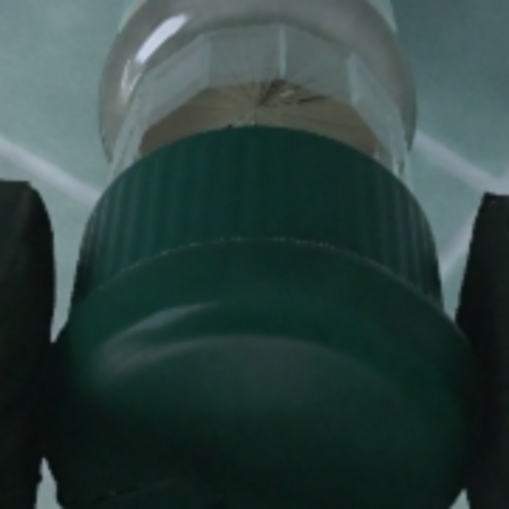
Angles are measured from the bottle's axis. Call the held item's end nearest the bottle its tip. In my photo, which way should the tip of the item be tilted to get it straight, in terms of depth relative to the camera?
Away from the camera
